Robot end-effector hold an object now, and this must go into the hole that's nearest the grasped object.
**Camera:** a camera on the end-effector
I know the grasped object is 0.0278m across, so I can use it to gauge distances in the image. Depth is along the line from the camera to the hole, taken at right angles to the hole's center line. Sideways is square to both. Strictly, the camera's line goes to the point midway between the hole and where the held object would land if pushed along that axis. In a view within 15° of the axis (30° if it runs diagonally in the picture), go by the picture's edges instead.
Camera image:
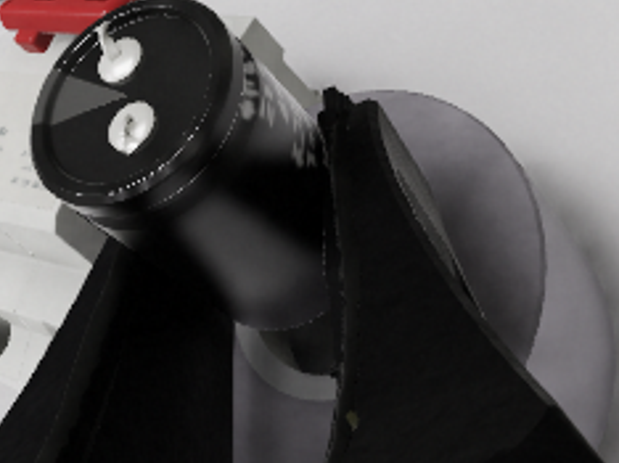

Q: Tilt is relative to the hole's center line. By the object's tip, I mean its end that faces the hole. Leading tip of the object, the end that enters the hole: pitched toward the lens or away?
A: Away

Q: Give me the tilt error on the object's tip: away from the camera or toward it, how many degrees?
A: Away from the camera, 4°

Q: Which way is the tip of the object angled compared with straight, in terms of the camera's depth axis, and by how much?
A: Away from the camera, 4°

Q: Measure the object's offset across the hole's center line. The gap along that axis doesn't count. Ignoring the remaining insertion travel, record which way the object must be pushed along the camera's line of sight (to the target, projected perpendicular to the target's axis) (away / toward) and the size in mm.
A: Away, 2.4 mm

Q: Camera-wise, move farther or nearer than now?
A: Farther

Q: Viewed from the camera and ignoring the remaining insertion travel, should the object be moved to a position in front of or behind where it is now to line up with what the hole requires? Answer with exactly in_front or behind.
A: behind
